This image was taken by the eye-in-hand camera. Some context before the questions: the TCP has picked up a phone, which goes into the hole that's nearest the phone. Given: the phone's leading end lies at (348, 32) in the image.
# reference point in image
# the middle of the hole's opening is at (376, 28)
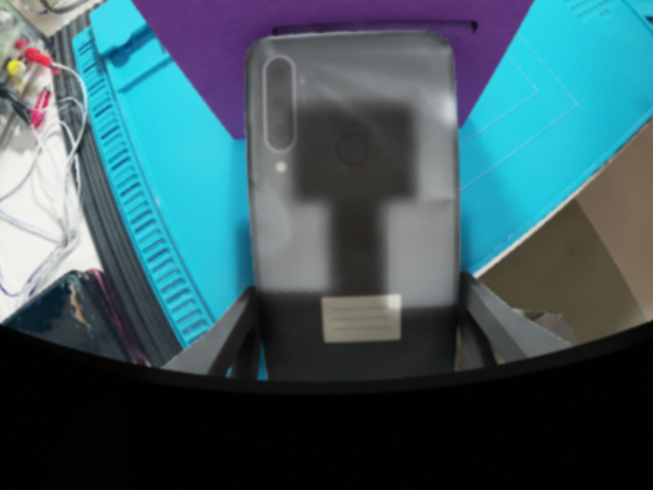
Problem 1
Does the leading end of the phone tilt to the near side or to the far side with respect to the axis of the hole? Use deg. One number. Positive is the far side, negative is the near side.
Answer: -19.5
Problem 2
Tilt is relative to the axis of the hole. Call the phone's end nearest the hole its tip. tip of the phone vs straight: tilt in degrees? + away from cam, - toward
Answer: -19.5°
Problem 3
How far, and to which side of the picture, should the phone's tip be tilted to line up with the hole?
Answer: 1.8° to the left
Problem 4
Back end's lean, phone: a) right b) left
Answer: b
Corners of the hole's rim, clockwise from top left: (270, 27), (480, 20), (474, 34), (274, 41)
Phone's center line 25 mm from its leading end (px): (350, 100)
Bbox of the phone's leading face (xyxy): [258, 28, 439, 40]
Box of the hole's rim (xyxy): [270, 20, 480, 41]
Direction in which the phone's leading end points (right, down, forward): [-0.04, -1.00, -0.04]
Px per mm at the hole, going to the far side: 1.7
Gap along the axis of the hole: 2 mm
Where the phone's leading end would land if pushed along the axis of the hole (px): (348, 29)
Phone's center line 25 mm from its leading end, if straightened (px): (351, 92)
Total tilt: 19.6°
